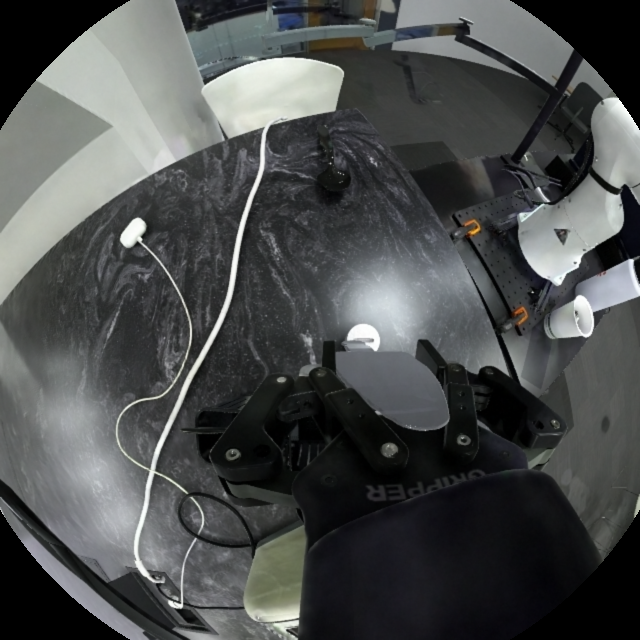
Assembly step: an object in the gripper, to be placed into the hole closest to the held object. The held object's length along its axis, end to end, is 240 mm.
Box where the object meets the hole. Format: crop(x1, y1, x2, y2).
crop(300, 290, 400, 390)
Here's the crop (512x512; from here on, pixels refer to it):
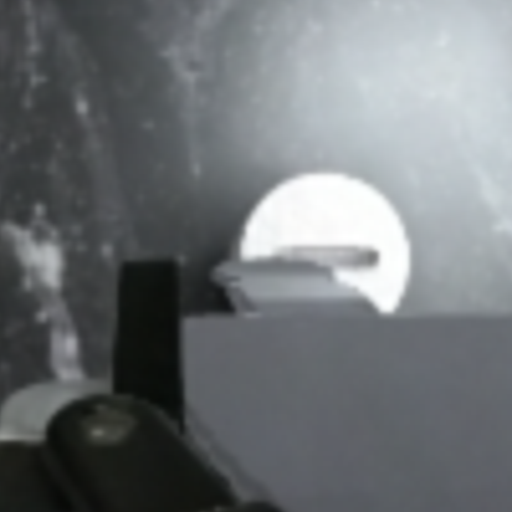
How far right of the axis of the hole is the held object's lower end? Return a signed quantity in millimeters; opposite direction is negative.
-14.8
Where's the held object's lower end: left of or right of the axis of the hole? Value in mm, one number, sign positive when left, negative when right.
14.8
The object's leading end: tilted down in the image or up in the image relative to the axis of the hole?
Up
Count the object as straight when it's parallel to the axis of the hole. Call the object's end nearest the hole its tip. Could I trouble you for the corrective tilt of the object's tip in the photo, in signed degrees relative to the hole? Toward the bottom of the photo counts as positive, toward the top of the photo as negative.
+12.5°
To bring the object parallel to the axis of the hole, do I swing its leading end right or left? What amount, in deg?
Left, 0.8°
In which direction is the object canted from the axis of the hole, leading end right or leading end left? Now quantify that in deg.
Right, 0.8°
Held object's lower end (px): x=265, y=262
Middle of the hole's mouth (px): x=325, y=257
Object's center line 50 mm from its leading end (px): x=292, y=288
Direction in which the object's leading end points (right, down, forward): [0.01, -0.02, 1.00]
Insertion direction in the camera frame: [0.00, 0.20, 0.98]
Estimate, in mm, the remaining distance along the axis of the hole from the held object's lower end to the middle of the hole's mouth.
Unclear when looking along the axis: probably 0 to 19 mm. A side view would help.
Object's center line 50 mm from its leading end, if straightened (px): x=295, y=234
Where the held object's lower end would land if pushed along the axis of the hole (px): x=265, y=263
